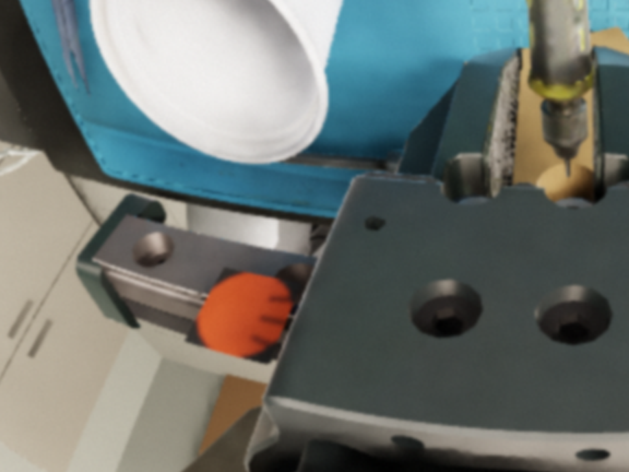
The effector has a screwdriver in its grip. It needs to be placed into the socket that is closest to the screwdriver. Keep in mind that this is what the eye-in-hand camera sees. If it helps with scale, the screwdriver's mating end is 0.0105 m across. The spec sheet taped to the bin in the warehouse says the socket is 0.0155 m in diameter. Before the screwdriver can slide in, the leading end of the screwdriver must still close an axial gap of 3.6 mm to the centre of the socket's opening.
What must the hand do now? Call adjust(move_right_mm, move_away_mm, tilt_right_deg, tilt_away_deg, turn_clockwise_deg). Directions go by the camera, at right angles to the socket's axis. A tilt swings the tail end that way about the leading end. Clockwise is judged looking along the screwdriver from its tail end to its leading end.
adjust(-0.2, 0.2, 0, -8, 0)

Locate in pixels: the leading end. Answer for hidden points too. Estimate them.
(568, 176)

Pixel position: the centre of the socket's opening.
(568, 185)

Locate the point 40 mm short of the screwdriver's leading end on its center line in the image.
(559, 29)

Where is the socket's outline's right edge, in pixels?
(599, 183)

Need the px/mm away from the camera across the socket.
3.0

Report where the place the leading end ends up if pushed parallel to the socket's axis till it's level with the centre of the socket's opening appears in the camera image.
(568, 186)

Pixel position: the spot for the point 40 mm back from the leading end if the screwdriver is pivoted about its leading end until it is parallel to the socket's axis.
(560, 43)
